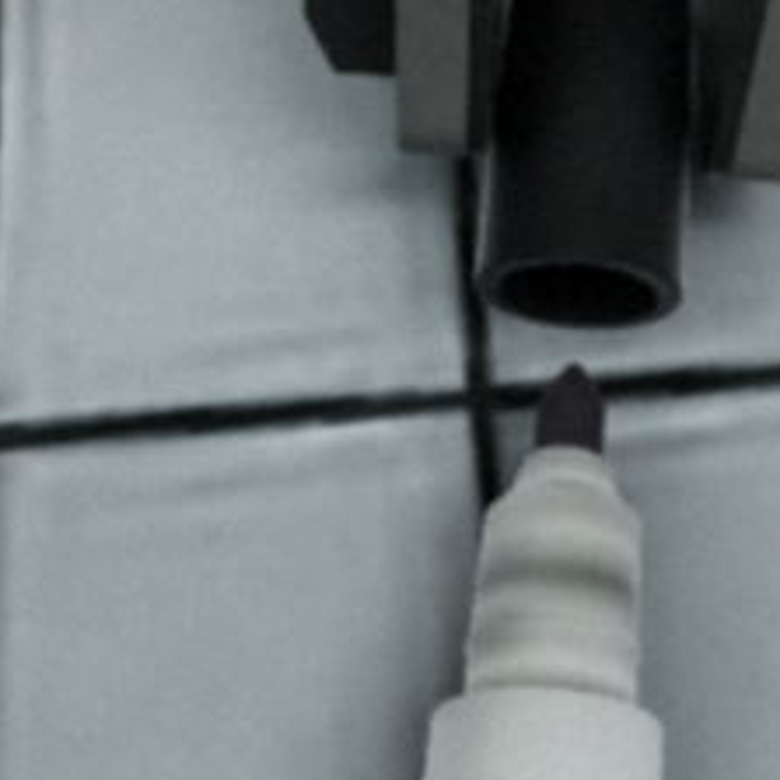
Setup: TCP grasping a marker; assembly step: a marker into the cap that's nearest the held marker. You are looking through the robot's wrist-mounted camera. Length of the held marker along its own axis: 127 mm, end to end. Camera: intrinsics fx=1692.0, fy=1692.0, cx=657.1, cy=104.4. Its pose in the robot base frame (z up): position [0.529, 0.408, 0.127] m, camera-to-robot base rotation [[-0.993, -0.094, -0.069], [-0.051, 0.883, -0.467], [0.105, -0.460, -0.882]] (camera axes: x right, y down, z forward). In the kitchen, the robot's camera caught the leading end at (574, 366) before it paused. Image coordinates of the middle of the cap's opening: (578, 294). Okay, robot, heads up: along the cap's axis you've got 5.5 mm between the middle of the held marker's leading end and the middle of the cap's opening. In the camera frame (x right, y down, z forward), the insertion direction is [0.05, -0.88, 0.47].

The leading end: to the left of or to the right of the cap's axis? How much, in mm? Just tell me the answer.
0 mm
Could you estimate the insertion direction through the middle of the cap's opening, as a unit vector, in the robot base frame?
[0.00, -1.00, 0.00]
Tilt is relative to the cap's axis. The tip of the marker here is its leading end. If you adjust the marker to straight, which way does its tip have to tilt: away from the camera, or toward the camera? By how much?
Toward the camera, 10 degrees
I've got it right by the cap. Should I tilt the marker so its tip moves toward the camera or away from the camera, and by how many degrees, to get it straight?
Tip toward the camera, 10°
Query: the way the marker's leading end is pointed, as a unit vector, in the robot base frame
[0.00, -0.99, -0.17]
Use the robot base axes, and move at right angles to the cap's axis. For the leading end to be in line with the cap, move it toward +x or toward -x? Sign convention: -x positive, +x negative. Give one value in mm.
0
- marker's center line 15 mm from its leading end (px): (559, 561)
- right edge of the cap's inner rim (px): (659, 300)
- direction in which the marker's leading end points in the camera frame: [0.04, -0.79, 0.61]
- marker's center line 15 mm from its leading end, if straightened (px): (558, 572)
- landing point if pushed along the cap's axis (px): (580, 296)
